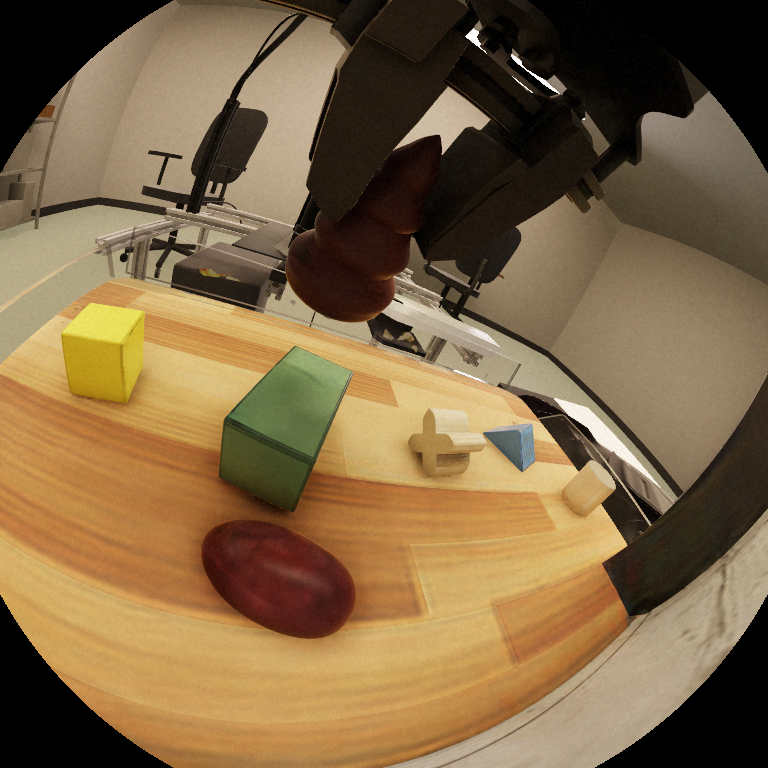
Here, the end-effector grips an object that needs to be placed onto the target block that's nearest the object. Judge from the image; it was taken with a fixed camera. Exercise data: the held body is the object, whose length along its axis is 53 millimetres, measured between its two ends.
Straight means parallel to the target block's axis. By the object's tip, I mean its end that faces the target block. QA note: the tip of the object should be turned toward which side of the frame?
Right

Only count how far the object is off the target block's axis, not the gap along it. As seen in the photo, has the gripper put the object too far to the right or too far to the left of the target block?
It has put it too far to the left.

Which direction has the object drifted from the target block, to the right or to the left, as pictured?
It has drifted to the left.

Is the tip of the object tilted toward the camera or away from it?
away

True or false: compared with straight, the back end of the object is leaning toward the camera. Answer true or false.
true

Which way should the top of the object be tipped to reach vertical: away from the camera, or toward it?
away
